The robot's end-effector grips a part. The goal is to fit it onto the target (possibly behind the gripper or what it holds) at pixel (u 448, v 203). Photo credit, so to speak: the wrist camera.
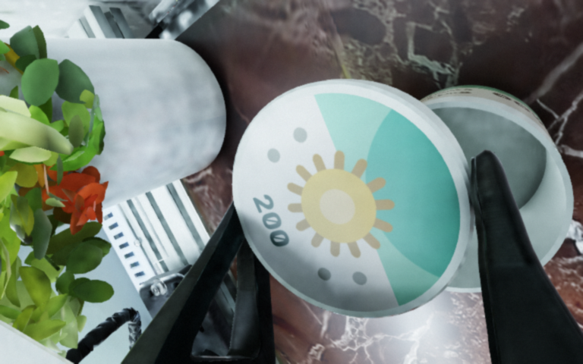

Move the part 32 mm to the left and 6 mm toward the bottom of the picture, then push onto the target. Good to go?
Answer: Not yet. That move goes the wrong way. Shift the part 32 mm to the right and 6 mm toward the bottom of the picture. Then guide it straight on.
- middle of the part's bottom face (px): [348, 195]
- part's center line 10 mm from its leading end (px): [339, 205]
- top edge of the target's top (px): [464, 100]
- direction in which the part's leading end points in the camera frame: [0.45, -0.30, 0.84]
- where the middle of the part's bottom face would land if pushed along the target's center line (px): [368, 175]
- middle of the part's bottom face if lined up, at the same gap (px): [439, 229]
